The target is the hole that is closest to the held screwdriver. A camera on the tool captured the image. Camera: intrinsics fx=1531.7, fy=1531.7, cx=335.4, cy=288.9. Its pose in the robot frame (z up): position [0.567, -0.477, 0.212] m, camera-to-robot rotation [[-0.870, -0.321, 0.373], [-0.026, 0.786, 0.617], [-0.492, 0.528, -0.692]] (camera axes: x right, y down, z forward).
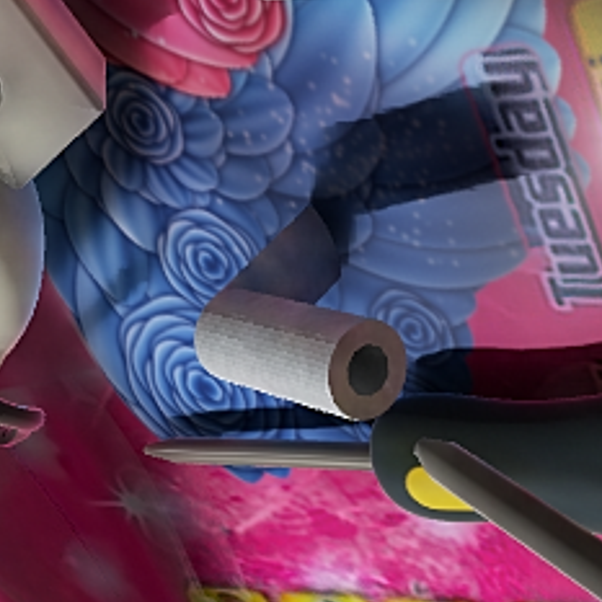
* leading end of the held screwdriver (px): (423, 447)
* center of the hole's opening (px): (368, 370)
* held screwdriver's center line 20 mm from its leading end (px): (491, 494)
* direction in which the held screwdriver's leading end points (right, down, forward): [-0.43, -0.24, 0.87]
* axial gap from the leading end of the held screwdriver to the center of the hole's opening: 18.7 mm
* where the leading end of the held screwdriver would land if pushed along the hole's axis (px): (347, 423)
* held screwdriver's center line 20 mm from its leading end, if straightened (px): (516, 476)
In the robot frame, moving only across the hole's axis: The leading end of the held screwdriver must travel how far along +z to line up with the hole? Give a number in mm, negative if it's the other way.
-7.0
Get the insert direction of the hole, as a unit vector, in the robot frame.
[0.86, 0.40, -0.31]
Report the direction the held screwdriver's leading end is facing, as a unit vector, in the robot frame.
[0.77, 0.36, -0.52]
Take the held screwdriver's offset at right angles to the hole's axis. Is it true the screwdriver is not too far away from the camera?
Yes
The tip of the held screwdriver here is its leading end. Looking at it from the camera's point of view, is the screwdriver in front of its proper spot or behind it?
front
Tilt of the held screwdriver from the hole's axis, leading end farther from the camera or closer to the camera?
farther
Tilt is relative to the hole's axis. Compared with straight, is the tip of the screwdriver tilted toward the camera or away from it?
The tip is tilted 10° away from the camera.
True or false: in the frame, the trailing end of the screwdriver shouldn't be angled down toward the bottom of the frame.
True
